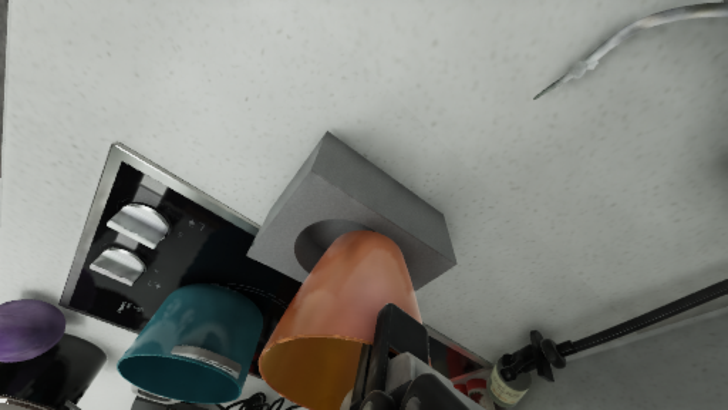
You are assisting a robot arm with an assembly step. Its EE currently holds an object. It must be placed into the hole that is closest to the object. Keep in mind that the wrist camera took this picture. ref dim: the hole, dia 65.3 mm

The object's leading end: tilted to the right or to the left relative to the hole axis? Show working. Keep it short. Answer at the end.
Leading end at x=366, y=257
50 mm back along its center line: x=354, y=326
If it were straight, that would be at x=361, y=328
The difference has a component of 7.4 px to the left
At about 1.88 px/mm, that's 7.4 / 1.88 = 3.9 mm
Its back end leans asin(3.9 / 50) = 4° that way, so its leading end points to the right
Answer: Right

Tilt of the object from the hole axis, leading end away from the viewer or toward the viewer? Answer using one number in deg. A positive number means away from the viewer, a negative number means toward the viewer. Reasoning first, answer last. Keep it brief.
If it were straight, the object would be seen about 48° from end-on
It's seen about 46° from end-on
Its back end leans 48 - 46 = 2° toward the viewer, so its leading end points away from the viewer
Answer: 2

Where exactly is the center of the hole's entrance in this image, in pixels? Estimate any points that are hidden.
x=341, y=255

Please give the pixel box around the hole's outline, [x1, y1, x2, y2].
[294, 219, 388, 285]

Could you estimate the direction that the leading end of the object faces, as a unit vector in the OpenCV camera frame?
[0.13, -0.57, 0.81]

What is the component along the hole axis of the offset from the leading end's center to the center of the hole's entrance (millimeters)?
2.5 mm

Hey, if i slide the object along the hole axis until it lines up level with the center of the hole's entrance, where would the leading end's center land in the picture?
x=366, y=255
